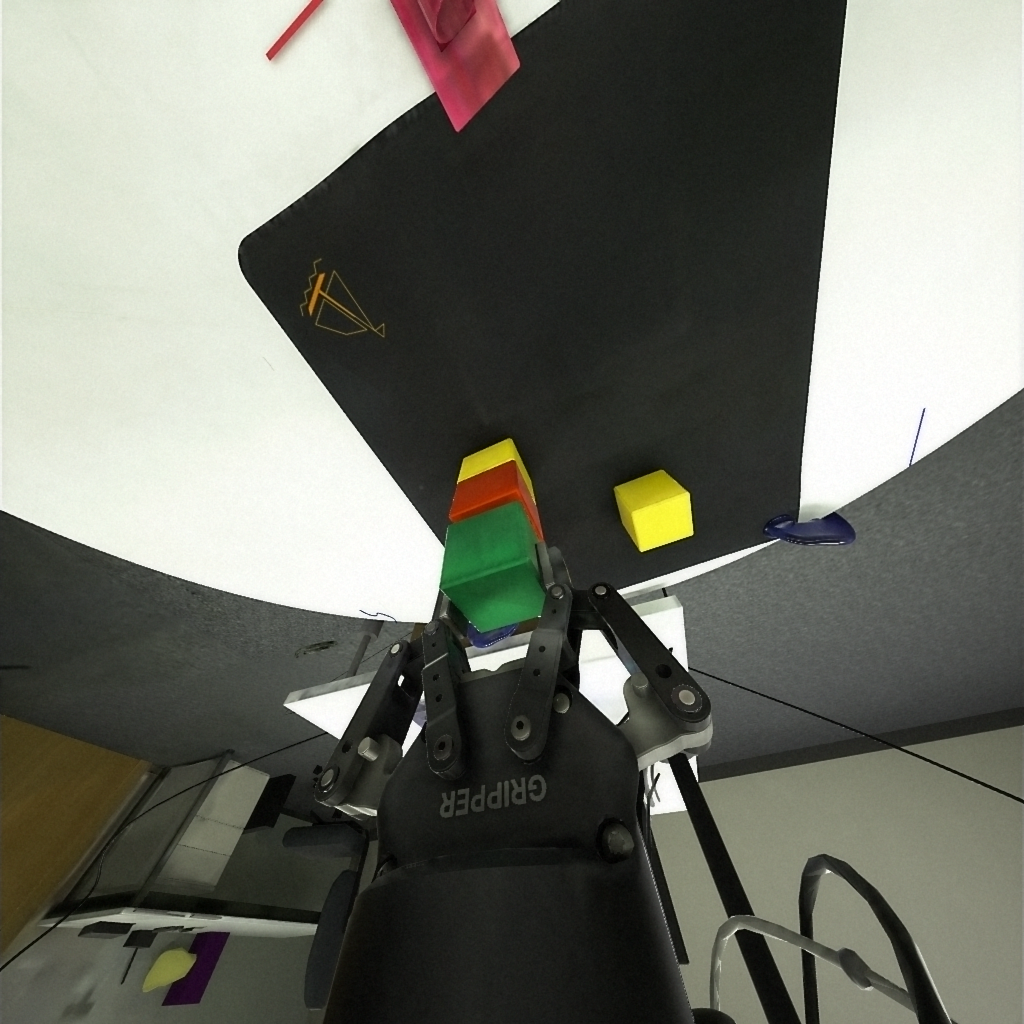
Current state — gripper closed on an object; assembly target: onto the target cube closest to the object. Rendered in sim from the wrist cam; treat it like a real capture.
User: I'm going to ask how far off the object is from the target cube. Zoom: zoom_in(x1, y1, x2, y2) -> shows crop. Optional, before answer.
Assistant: zoom_in(410, 450, 590, 630)
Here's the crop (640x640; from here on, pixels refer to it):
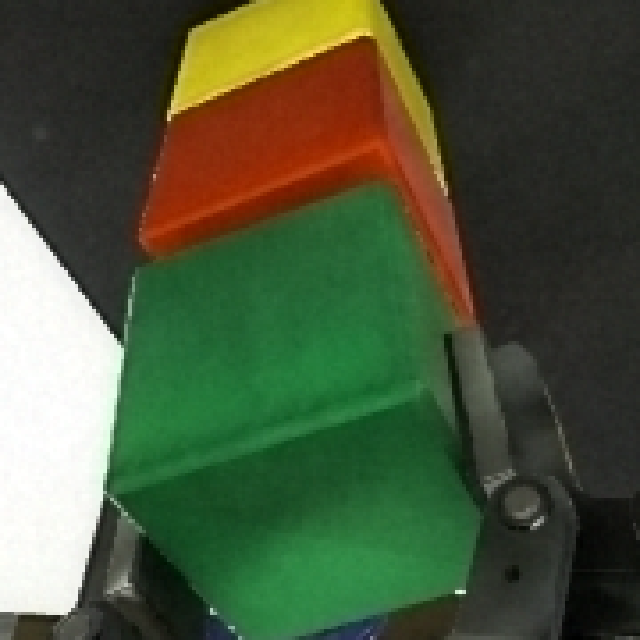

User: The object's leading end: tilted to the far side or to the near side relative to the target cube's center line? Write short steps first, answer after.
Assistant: Leading end at (312, 312)
30 mm back along its center line: (318, 436)
If it were straight, that would be at (312, 423)
The difference has a component of 13.2 px to the far side
At about 4.5 px/mm, that's 13.2 / 4.5 = 2.9 mm
Its tail end leans asin(2.9 / 30) = 6° that way, so its leading end points to the near side
Final answer: near side

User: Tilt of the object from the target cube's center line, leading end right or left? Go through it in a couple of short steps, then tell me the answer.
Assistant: Leading end at (312, 312)
30 mm back along its center line: (318, 436)
If it were straight, that would be at (312, 423)
The difference has a component of 6.4 px right
At about 6.09 px/mm, that's 6.4 / 6.09 = 1.1 mm
Its tail end leans asin(1.1 / 30) = 2° that way, so its leading end points left
Final answer: left

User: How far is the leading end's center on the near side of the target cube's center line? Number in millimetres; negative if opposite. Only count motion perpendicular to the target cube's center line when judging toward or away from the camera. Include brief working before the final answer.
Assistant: Leading end at (312, 312), target cube at (313, 290)
Gap along the axis ≈ 3.1 mm
Pushed straight on, it lands at (312, 302)
Its miss has a component of 12.3 px to the far side
Scale that way ≈ 4.26 px/mm
Offset = 12.3 / 4.26 = 2.9 mm
Final answer: -2.9

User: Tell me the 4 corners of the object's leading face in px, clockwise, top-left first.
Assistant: (131, 264), (388, 171), (476, 355), (249, 429)

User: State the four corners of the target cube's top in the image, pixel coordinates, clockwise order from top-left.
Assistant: (135, 237), (382, 139), (477, 339), (254, 417)

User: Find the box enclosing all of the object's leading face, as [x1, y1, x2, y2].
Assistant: [131, 171, 476, 429]

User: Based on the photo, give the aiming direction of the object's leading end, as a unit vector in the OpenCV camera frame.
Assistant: [-0.07, -0.61, 0.79]

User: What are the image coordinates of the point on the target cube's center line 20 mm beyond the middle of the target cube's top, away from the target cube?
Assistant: (313, 358)
